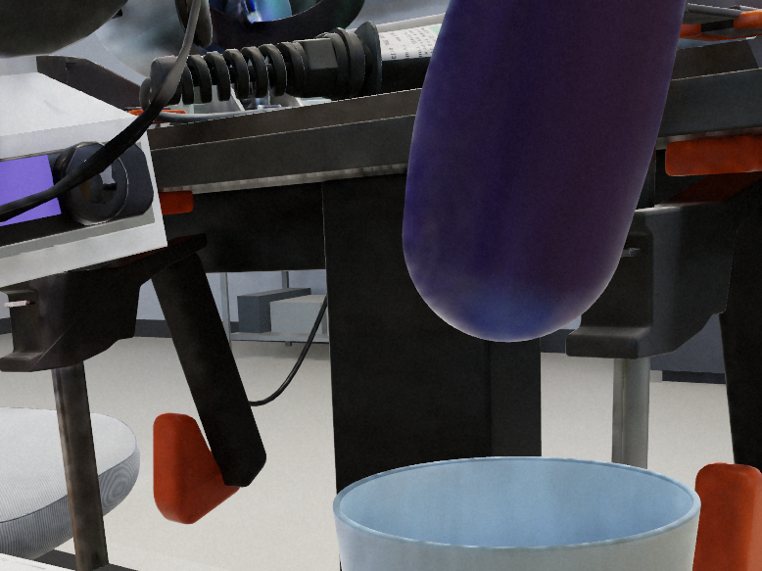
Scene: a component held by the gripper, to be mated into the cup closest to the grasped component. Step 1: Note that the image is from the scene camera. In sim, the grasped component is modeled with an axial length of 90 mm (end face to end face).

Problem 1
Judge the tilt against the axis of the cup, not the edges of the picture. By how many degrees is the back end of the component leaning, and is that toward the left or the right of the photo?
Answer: 14°, toward the right.
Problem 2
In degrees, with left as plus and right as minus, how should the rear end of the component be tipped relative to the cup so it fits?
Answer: +14°
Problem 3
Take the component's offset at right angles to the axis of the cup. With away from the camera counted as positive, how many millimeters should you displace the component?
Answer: -11.7 mm
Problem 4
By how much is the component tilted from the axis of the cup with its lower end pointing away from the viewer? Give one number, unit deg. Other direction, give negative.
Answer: 13
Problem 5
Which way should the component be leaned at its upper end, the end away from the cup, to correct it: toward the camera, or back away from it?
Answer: Back away from it
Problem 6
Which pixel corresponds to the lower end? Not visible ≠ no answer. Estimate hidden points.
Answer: (489,334)
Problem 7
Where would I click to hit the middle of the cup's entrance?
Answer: (508,496)
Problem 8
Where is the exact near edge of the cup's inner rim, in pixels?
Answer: (510,547)
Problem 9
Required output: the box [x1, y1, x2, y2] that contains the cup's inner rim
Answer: [341, 457, 692, 546]
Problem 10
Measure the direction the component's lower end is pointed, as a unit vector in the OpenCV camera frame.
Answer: [-0.10, 0.87, 0.48]
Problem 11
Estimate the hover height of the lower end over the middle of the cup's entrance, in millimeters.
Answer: 21.0 mm
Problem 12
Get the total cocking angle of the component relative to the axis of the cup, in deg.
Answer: 19 degrees
